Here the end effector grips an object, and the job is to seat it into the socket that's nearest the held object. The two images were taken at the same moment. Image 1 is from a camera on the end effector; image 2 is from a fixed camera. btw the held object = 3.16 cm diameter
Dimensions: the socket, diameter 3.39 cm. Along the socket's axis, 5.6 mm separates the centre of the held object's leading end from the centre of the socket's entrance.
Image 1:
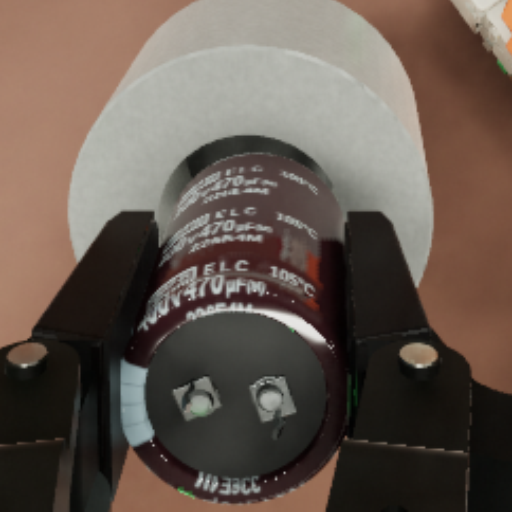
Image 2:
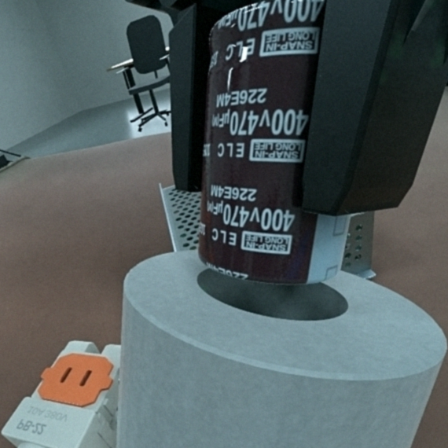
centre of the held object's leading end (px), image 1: [257, 235]
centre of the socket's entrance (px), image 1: [249, 221]
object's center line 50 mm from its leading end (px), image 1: [232, 417]
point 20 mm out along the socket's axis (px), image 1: [237, 282]
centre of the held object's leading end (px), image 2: [265, 261]
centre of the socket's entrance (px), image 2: [268, 287]
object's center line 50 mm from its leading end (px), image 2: [294, 9]
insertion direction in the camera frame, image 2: [-0.09, 0.95, 0.29]
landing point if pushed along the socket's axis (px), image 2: [261, 284]
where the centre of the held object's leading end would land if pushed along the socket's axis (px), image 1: [260, 220]
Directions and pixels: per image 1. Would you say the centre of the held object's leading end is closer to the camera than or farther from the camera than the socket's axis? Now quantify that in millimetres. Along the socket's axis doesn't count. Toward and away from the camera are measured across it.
closer, 1 mm
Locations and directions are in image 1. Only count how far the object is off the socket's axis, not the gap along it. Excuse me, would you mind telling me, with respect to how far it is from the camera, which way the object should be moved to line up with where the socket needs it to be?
Farther from the camera
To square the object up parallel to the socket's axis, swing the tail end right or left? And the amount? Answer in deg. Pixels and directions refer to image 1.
left, 1°
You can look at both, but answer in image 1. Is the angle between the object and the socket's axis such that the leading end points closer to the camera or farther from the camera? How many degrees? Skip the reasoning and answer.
farther, 3°
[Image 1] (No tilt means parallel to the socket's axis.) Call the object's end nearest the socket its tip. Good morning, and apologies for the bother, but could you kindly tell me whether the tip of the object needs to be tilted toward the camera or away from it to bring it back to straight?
Toward
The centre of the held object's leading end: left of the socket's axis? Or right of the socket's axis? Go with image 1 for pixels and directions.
right
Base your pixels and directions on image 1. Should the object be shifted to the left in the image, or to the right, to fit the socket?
It should be shifted to the left.
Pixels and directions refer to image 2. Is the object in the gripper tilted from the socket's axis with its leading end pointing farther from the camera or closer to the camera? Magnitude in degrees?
farther, 1°
